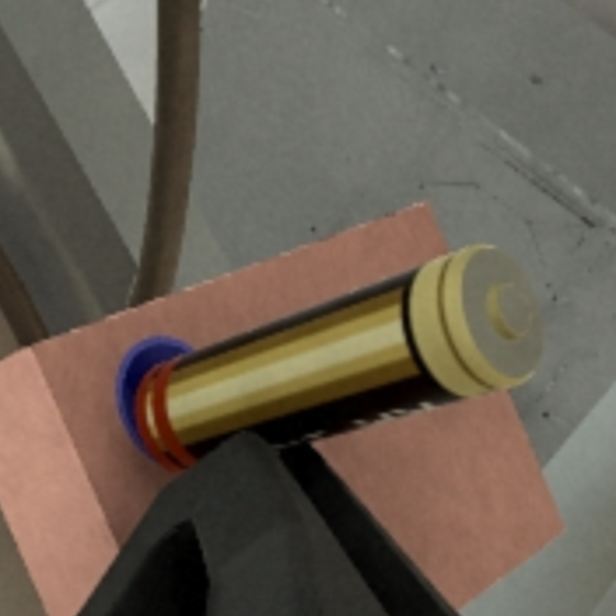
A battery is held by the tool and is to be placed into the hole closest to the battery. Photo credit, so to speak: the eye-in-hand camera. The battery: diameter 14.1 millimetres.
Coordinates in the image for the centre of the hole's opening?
(172, 402)

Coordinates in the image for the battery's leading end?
(176, 420)

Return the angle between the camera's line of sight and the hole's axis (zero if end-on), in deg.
41°

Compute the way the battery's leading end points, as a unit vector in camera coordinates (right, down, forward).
[-0.67, 0.22, 0.71]

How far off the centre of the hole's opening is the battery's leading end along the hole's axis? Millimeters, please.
3.2 mm

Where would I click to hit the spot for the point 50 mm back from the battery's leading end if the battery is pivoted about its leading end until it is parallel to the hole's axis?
(498, 293)

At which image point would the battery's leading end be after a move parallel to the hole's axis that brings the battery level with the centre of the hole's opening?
(160, 426)

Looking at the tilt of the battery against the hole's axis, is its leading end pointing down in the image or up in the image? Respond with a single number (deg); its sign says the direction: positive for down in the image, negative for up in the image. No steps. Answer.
-2

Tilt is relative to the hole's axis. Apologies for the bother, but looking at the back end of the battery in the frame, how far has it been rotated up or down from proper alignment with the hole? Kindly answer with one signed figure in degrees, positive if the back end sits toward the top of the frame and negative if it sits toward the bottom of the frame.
-2°

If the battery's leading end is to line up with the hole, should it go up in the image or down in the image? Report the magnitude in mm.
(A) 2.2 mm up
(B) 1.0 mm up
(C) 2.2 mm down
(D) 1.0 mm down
A

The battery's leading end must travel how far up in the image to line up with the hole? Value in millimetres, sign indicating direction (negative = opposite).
2.2

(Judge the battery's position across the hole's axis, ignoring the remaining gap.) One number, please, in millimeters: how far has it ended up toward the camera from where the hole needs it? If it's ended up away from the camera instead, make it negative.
+3.2 mm
